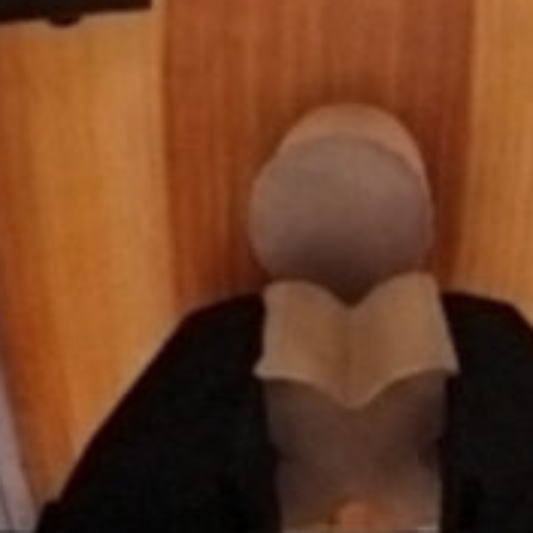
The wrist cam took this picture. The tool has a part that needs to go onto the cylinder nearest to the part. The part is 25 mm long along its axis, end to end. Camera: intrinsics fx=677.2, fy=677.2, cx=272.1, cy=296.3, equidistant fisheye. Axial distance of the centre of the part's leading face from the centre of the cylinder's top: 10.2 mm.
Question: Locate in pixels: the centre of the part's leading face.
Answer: (353, 350)
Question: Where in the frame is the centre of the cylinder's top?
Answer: (339, 224)
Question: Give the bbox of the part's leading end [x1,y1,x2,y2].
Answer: [262, 270, 435, 419]
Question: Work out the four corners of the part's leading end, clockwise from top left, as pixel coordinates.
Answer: (262, 279), (435, 270), (433, 413), (279, 419)
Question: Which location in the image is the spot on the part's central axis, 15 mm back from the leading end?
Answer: (354, 408)
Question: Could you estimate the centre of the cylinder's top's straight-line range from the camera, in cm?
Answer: 10.4 cm
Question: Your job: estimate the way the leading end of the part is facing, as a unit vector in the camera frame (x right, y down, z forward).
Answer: [0.09, -0.44, 0.89]
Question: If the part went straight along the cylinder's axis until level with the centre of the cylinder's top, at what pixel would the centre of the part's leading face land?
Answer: (356, 319)
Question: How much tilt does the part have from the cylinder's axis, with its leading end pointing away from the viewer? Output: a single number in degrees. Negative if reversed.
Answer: -1.1
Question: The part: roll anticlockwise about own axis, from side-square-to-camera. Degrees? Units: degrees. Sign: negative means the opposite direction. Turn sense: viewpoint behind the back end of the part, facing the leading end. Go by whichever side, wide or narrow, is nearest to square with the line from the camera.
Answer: +1.7
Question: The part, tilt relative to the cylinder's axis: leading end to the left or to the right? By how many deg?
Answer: 3.6° left
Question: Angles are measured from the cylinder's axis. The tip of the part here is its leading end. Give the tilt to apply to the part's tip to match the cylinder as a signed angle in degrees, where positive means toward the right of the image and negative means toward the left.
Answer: +3.6°
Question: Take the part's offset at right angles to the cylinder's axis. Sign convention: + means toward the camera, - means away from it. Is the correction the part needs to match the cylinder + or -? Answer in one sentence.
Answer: The correction is +.
